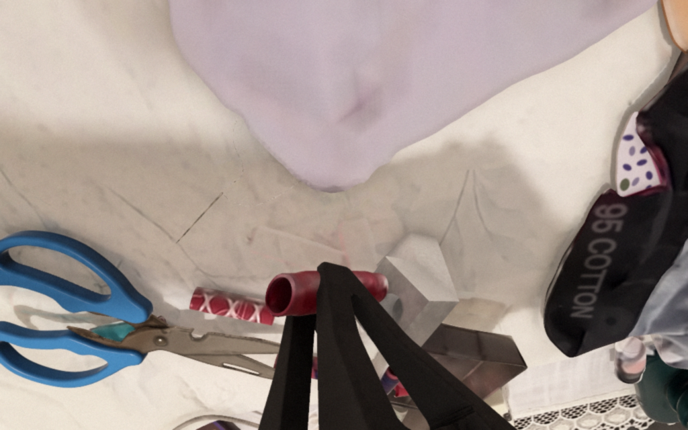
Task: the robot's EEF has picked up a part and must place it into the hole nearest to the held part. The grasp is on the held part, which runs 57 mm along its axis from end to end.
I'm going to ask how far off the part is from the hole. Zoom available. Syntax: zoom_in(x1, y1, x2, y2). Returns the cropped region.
zoom_in(260, 200, 430, 370)
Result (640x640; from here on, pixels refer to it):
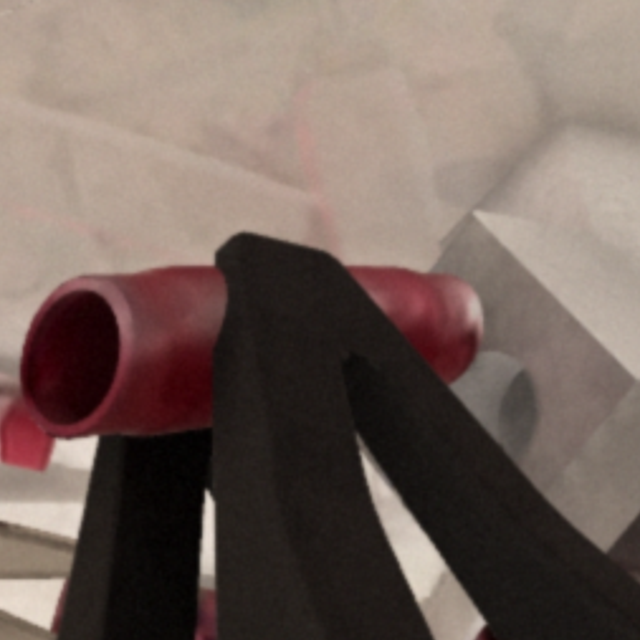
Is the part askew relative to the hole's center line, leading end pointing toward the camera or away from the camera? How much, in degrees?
Away, 1°
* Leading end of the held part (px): [434, 331]
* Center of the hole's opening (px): [480, 416]
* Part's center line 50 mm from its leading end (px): [132, 353]
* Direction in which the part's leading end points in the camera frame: [0.61, 0.12, 0.78]
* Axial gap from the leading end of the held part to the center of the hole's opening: 12.0 mm
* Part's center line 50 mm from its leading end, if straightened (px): [126, 313]
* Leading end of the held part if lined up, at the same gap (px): [426, 418]
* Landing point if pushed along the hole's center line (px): [487, 335]
